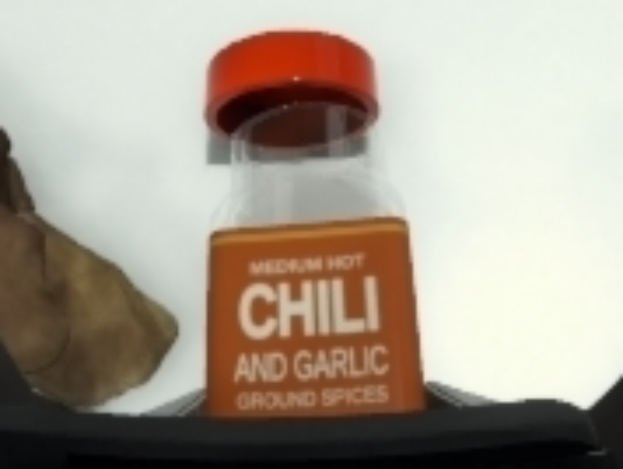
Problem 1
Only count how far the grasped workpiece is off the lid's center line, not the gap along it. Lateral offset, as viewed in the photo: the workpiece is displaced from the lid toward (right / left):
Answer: Right
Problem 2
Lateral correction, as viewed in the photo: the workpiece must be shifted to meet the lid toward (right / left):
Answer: Left
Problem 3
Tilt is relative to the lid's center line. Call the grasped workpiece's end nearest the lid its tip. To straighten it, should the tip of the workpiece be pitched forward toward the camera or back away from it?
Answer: The tip should be pitched forward toward the camera.
